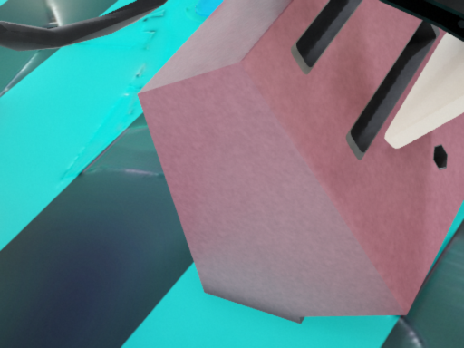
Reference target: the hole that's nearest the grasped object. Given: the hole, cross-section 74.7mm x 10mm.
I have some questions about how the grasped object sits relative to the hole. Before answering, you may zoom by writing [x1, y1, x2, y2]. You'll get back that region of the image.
[204, 0, 464, 260]
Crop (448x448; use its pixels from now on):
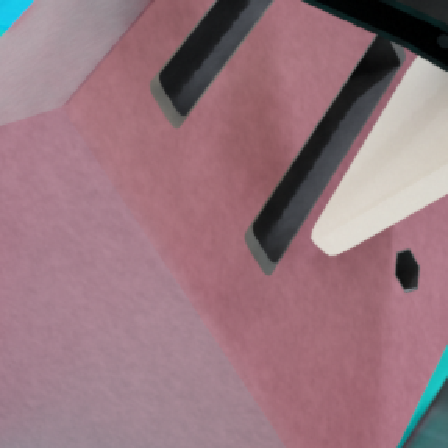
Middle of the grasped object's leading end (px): (370, 153)
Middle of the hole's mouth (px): (331, 139)
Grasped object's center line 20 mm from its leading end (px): (437, 111)
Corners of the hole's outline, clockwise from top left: (382, 27), (401, 62), (274, 266), (250, 228)
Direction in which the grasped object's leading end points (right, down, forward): [-0.50, 0.35, 0.80]
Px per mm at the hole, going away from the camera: 2.6
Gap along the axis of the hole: 8.5 mm
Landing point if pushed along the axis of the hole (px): (337, 160)
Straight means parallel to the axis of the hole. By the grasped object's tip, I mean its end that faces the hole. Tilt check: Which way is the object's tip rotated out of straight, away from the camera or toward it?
The tip is rotated 9° away from the camera.
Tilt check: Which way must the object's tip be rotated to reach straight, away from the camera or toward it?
The tip must be rotated 9° toward the camera.
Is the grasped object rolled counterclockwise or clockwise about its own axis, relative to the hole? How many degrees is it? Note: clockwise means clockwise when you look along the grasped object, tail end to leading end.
Counterclockwise, 1°
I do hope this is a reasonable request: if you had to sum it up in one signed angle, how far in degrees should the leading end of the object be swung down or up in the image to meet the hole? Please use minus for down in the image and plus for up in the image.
+15°
